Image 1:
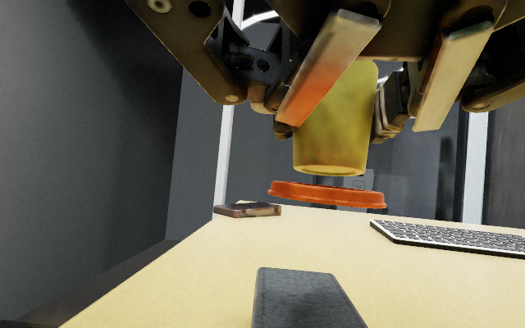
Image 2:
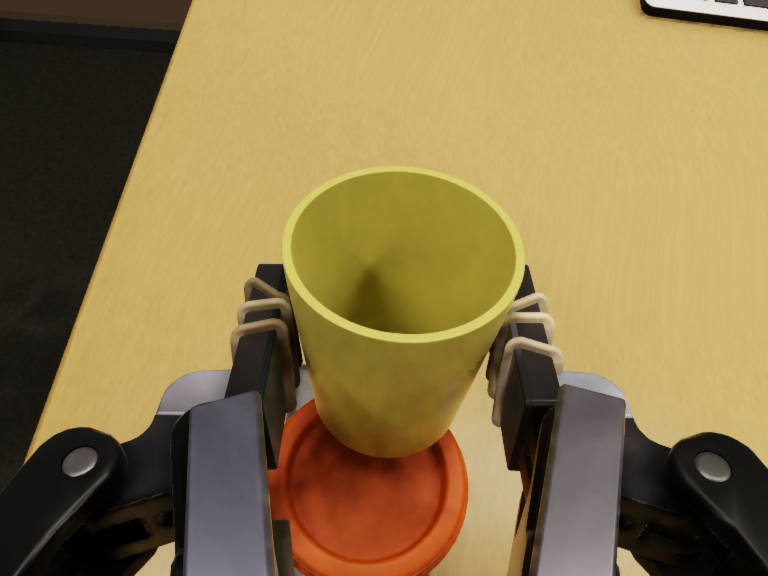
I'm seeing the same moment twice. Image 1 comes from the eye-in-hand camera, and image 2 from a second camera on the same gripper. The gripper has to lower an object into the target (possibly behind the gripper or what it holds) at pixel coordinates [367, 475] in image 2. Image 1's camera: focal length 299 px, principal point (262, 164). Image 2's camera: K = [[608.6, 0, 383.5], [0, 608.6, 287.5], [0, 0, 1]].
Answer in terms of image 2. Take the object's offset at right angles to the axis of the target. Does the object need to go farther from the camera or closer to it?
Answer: Closer to the camera, by 19.2 mm.
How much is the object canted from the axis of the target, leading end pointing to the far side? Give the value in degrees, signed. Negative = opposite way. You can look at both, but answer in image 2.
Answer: -7
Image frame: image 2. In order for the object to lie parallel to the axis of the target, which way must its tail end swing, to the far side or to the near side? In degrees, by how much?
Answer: near side, 7 degrees
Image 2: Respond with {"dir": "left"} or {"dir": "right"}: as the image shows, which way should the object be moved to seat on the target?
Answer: {"dir": "left"}
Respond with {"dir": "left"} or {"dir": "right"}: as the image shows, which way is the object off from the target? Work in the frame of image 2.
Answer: {"dir": "right"}
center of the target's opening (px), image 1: (326, 186)
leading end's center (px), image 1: (328, 171)
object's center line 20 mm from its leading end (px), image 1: (330, 133)
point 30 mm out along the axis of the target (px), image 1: (331, 121)
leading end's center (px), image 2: (386, 391)
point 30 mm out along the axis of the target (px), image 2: (372, 433)
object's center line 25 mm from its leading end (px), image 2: (393, 333)
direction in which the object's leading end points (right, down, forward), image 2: [-0.06, 0.64, 0.76]
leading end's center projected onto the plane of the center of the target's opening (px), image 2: (384, 403)
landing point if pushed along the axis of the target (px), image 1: (326, 186)
